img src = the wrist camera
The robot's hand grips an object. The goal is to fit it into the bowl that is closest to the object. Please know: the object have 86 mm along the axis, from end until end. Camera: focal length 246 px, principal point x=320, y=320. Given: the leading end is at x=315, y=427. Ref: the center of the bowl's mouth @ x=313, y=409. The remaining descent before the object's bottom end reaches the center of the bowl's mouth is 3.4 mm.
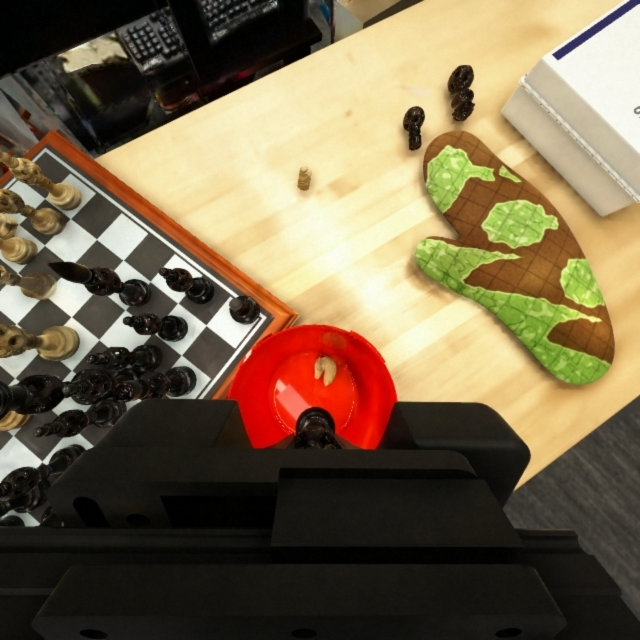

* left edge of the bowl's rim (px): x=227, y=410
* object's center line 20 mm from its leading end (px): x=315, y=435
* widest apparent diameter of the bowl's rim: 177 px
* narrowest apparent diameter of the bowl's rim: 168 px
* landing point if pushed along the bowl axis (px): x=315, y=426
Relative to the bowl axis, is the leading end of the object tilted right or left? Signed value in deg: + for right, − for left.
0
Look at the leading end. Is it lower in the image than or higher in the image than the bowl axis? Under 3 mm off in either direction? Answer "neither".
lower
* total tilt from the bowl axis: 1°
